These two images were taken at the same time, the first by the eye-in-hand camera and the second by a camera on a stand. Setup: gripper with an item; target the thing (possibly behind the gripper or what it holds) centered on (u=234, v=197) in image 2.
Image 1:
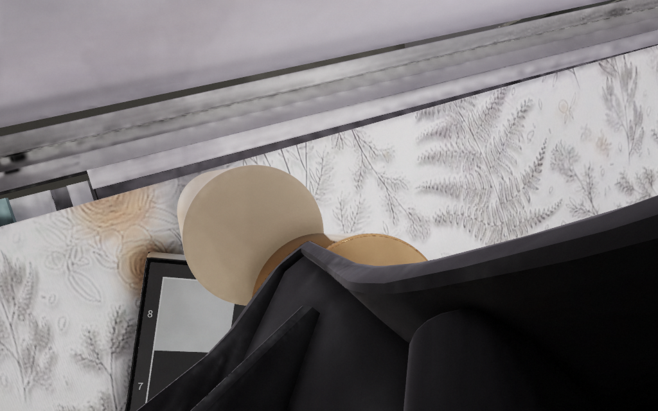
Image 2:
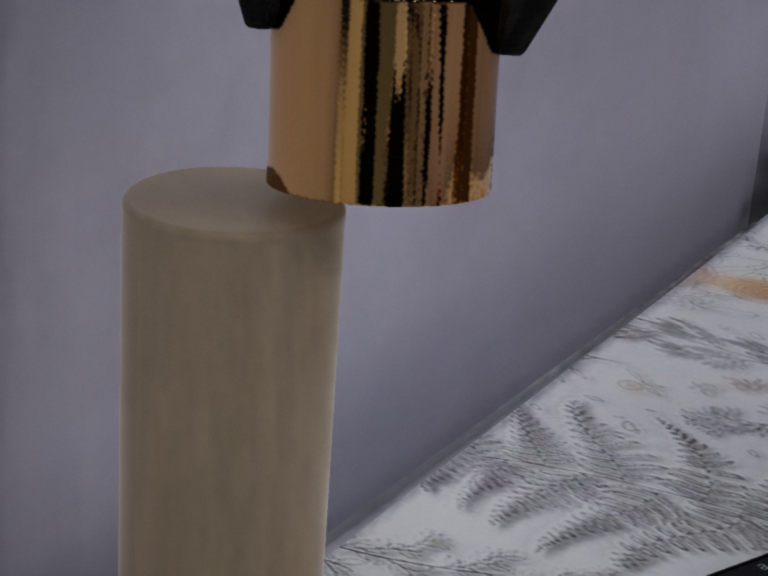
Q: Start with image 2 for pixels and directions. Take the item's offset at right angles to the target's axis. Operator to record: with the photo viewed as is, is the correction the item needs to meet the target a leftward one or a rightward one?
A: Leftward
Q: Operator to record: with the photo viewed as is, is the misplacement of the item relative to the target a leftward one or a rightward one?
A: Rightward
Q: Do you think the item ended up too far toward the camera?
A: Yes
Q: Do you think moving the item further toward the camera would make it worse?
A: Yes
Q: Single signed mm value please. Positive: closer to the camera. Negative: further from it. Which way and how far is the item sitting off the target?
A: 3.4
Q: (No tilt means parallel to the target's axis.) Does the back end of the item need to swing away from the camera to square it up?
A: No
